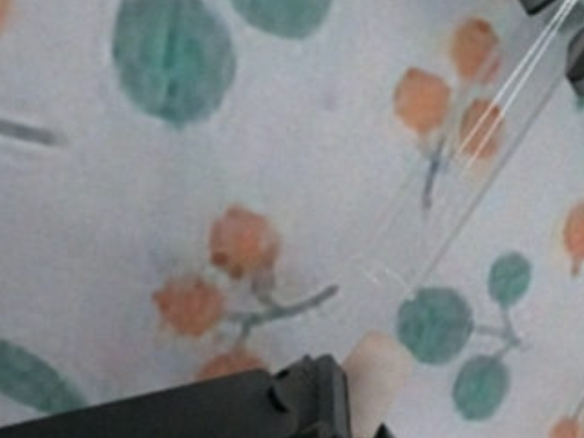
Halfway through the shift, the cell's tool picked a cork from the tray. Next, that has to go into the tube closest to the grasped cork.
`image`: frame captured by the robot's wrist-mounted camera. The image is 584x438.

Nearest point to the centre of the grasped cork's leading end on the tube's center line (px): (355, 319)
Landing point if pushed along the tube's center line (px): (415, 310)
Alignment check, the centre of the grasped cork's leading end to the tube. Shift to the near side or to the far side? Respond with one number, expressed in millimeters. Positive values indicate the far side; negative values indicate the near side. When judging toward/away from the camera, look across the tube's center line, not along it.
-10
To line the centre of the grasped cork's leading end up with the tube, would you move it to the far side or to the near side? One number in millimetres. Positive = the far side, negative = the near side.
-10
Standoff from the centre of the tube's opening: 13 mm
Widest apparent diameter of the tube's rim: 66 px
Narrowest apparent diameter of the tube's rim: 14 px
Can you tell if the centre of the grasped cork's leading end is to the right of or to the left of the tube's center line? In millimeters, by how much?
Right, 12 mm
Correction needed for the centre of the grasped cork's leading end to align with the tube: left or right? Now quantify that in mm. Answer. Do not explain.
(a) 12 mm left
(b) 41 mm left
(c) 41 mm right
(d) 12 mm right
a
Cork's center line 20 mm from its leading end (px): (351, 405)
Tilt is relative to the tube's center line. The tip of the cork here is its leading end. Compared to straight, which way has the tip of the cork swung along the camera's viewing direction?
Away from the camera
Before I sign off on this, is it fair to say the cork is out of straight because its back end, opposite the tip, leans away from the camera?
No
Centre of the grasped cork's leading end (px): (390, 348)
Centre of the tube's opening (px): (382, 279)
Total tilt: 16.2°
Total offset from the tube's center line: 15 mm
